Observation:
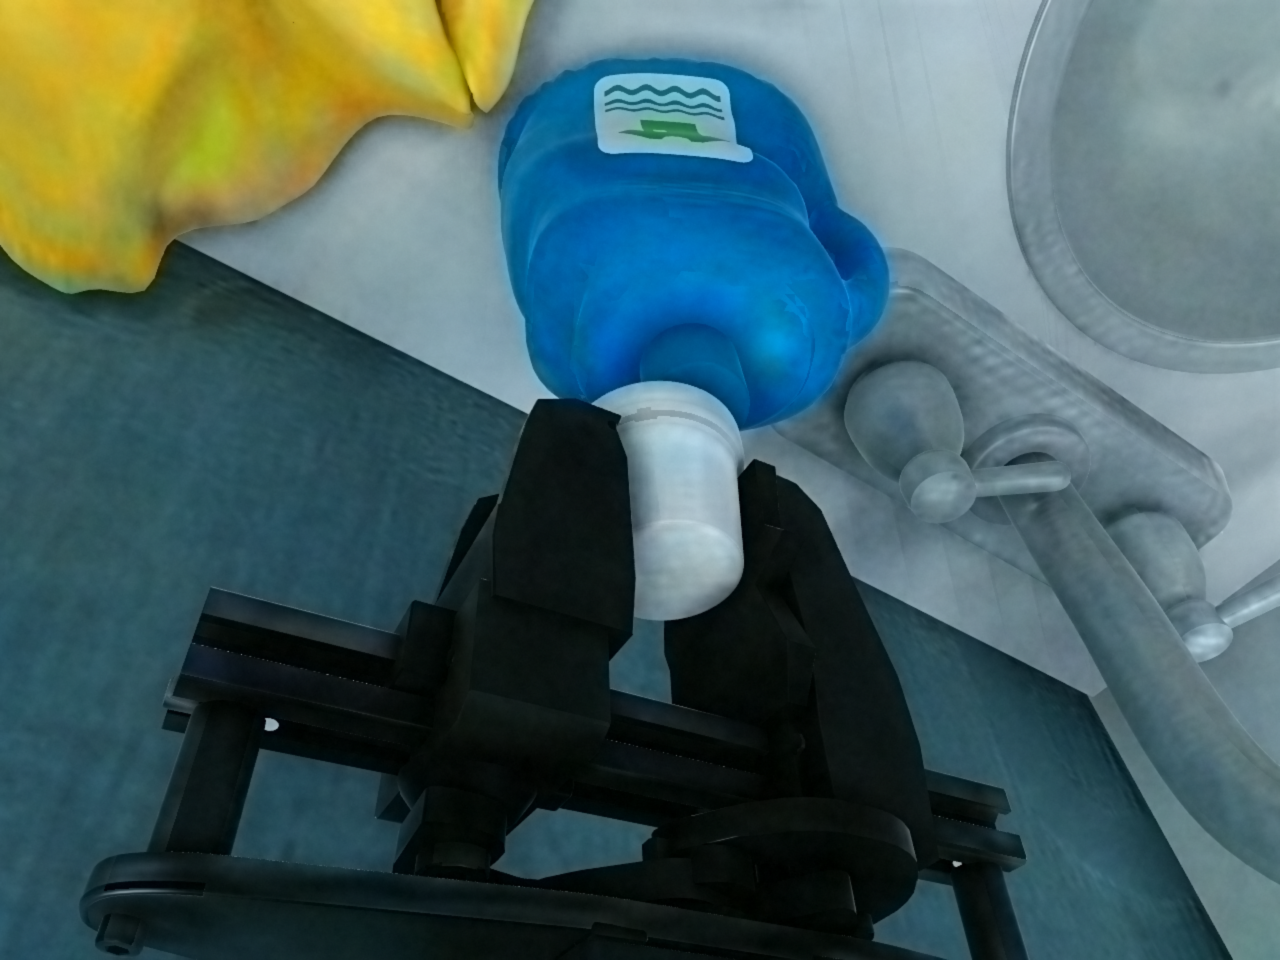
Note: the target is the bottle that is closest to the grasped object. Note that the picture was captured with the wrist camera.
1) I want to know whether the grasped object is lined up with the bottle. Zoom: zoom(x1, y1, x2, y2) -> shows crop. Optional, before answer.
zoom(520, 210, 880, 570)
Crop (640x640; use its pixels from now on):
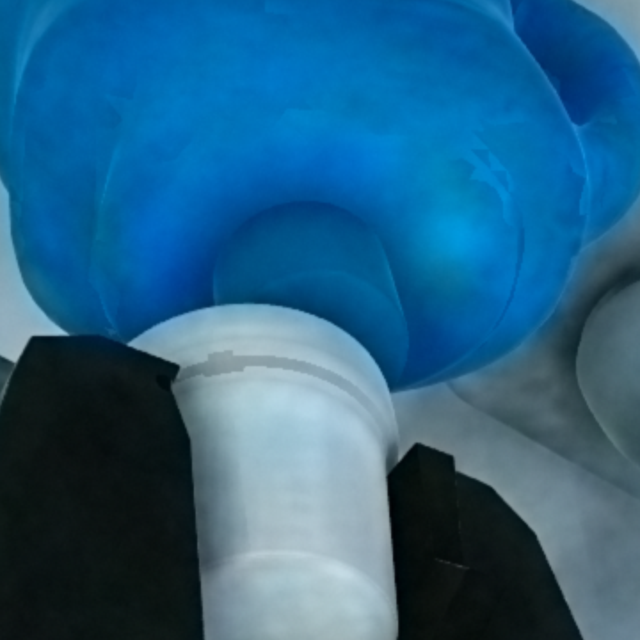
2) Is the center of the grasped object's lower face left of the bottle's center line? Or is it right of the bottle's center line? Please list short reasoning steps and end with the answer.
Leading end at (236,423), bottle at (316,355)
Gap along the axis ≈ 4.8 mm
Pushed straight on, it lands at (232,390)
Its miss has a component of 88.0 px left
Scale that way ≈ 12.18 px/mm
Offset = 88.0 / 12.18 = 7.2 mm
Answer: Left
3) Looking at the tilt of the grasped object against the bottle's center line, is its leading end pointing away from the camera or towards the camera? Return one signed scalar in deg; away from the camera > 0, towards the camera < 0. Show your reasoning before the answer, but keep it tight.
If it were straight, the grasped object would be seen about 35° from end-on
It's seen about 42° from end-on
Its back end leans 42 - 35 = 7° away from the camera, so its leading end points towards the camera
Answer: -7
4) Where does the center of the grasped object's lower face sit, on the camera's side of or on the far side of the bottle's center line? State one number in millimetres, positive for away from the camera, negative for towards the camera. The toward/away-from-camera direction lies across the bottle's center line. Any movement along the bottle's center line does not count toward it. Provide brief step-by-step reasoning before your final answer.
Leading end at (236,423), bottle at (316,355)
Gap along the axis ≈ 4.8 mm
Pushed straight on, it lands at (232,390)
Its miss has a component of 22.2 px away from the camera
Scale that way ≈ 10.18 px/mm
Offset = 22.2 / 10.18 = 2.2 mm
Answer: 2.2
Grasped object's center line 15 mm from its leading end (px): (253,558)
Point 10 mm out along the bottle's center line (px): (329,424)
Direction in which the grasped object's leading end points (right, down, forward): [-0.08, -0.69, 0.72]
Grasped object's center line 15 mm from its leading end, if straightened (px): (249,539)
